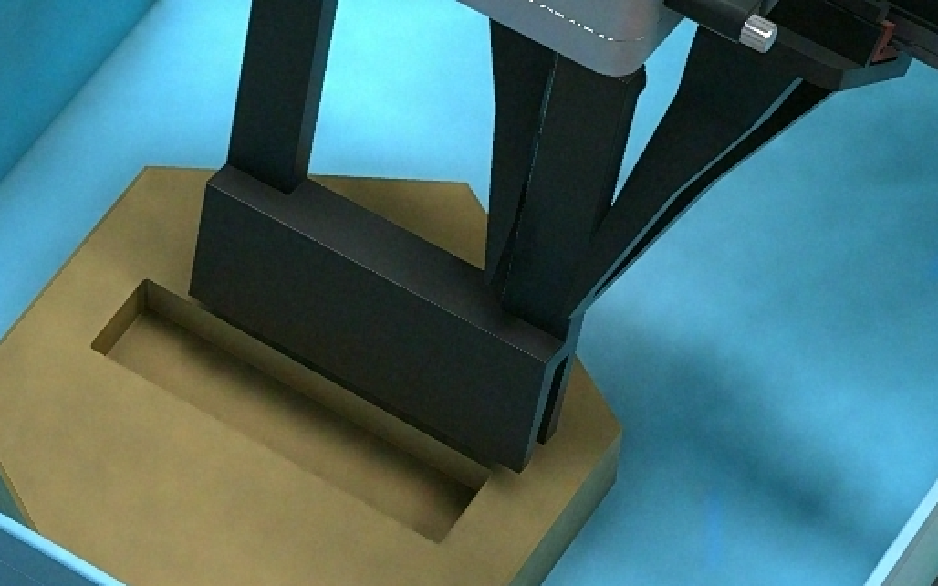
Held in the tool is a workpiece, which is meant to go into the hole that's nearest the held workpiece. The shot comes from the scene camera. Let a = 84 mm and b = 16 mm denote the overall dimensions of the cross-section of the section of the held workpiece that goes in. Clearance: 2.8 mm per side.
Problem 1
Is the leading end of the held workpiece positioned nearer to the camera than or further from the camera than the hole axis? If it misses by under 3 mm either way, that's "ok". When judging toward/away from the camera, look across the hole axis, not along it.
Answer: further

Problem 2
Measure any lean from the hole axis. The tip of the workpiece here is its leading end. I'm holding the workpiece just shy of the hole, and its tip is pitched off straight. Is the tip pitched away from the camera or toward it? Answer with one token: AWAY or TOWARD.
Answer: TOWARD

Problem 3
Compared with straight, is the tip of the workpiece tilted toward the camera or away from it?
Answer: The tip is tilted 11.9° toward the camera.

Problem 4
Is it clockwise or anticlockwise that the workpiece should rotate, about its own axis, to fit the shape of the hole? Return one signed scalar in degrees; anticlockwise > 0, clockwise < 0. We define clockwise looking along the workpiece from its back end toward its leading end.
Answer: -0.5

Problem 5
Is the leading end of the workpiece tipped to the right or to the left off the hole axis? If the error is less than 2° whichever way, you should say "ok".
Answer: left

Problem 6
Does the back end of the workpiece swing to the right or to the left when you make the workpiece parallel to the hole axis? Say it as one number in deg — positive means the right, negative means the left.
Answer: -6.8

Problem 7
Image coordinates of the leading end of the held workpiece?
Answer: (370, 364)

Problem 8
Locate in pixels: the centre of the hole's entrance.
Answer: (289, 408)

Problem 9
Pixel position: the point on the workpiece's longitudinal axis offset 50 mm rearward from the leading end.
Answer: (403, 196)

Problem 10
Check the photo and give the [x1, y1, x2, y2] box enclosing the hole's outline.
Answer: [88, 277, 493, 545]

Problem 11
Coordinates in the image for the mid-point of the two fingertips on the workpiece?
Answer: (537, 296)

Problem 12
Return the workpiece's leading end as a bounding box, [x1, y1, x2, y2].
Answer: [186, 256, 556, 476]

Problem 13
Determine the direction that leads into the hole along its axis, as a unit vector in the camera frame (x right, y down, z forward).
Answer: [-0.03, 0.54, 0.84]

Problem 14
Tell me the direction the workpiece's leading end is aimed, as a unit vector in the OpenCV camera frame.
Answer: [-0.15, 0.69, 0.71]

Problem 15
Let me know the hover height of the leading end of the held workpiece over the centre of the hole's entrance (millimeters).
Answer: 3.7 mm

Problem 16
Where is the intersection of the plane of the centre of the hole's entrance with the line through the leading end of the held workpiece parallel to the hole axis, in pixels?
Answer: (370, 373)

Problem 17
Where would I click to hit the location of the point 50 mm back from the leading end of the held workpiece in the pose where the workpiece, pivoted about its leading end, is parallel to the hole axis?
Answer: (374, 232)

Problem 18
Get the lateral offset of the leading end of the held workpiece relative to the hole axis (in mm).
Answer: 19.5 mm
